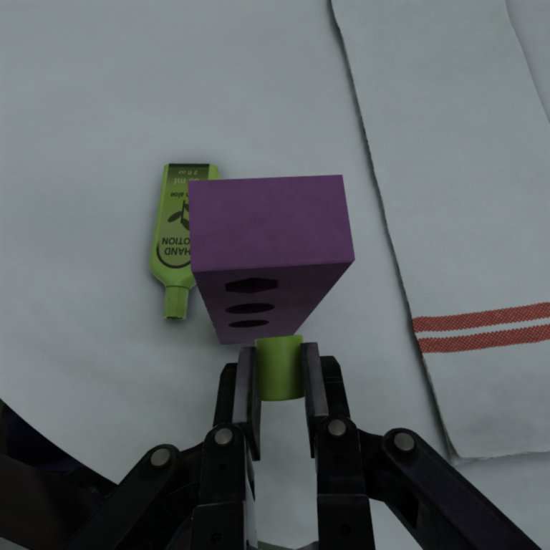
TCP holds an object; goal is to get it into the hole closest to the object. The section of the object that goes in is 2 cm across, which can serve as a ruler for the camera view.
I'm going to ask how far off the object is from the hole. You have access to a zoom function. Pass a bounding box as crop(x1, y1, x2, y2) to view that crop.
crop(180, 240, 370, 430)
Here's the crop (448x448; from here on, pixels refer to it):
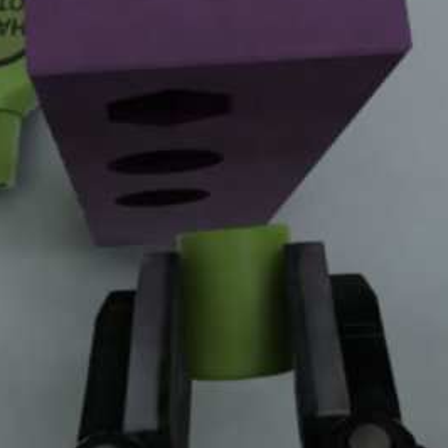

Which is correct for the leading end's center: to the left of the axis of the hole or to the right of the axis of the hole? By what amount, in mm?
11 mm right

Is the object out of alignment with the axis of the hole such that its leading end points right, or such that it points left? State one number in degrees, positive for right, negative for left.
-1

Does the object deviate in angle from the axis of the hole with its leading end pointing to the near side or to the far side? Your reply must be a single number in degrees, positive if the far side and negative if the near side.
-6

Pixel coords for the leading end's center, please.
x=232, y=228

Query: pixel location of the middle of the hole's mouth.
x=165, y=162

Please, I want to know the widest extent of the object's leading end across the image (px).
113

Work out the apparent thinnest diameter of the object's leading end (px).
3

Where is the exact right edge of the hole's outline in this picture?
x=223, y=157

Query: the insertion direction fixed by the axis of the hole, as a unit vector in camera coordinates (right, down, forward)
[-0.09, -0.96, 0.28]

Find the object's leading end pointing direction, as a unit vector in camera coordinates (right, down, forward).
[-0.10, -0.98, 0.18]

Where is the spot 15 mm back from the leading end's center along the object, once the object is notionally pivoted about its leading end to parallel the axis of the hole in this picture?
x=241, y=317

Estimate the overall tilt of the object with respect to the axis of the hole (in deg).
6
